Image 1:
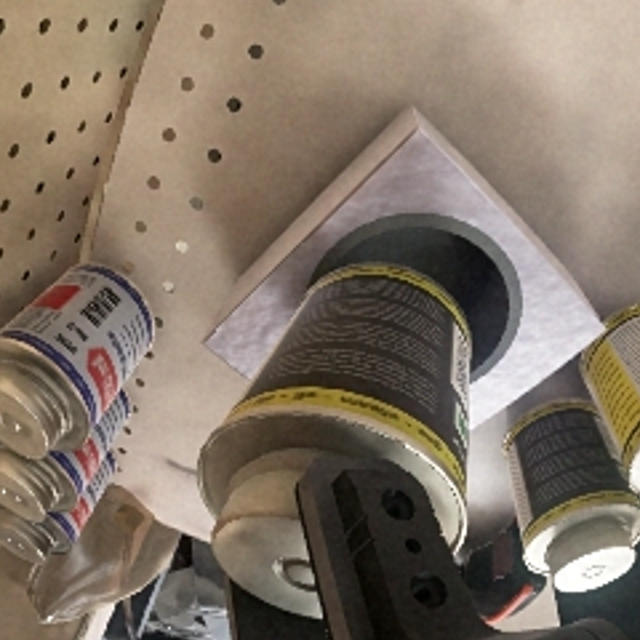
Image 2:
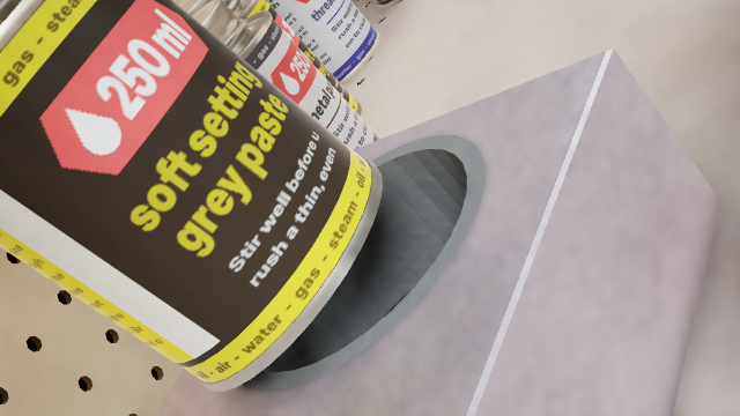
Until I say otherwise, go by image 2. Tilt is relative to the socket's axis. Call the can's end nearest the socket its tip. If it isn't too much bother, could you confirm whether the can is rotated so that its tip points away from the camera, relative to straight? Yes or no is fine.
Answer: No
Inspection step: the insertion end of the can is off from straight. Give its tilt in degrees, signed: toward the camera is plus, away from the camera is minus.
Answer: 4.9°
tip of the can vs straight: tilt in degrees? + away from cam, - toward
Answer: -4.9°
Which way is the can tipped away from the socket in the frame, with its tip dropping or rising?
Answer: rising
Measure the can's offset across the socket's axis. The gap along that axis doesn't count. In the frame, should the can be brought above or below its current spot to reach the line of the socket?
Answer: Above
